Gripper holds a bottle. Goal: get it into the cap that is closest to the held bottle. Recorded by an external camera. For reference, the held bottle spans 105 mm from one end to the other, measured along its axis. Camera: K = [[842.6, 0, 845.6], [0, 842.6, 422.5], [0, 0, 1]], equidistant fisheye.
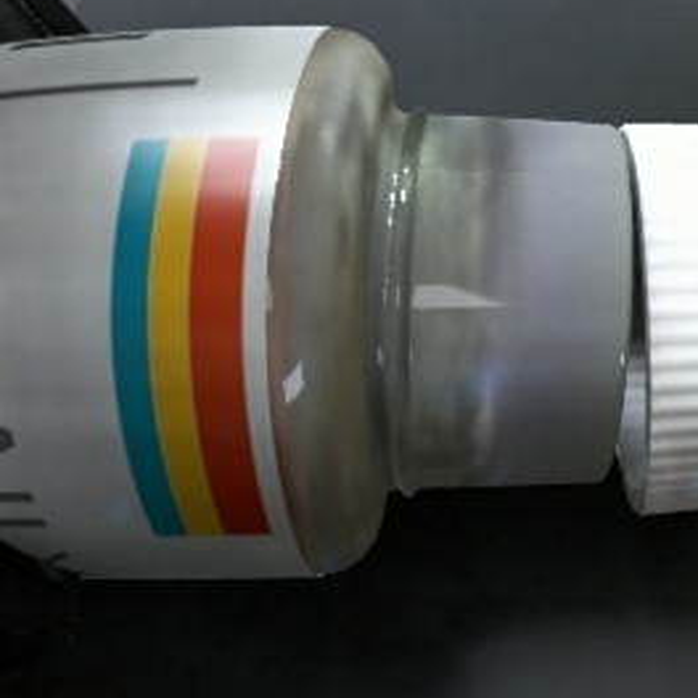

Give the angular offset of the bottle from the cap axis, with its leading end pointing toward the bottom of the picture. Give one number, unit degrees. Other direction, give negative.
4

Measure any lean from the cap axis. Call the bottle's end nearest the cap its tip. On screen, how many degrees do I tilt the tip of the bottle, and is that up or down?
4°, up

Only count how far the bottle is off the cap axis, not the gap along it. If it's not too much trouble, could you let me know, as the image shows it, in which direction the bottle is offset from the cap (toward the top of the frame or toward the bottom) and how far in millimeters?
Toward the top of the frame, 1.8 mm

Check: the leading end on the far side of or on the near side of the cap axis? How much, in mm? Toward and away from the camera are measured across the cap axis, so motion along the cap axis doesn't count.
Can't tell exactly from this view: somewhere between 11.0 mm to the near side and 0.0 mm. A closer look or another angle would help.

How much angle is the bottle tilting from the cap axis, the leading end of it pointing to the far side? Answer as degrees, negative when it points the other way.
5
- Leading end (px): (594, 303)
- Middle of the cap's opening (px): (620, 320)
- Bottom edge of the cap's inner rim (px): (630, 488)
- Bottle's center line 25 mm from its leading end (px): (340, 301)
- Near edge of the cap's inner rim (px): (644, 321)
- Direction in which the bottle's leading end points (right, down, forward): [0.89, -0.02, 0.45]
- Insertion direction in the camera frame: [0.93, -0.08, 0.37]
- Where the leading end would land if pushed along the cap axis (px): (624, 302)
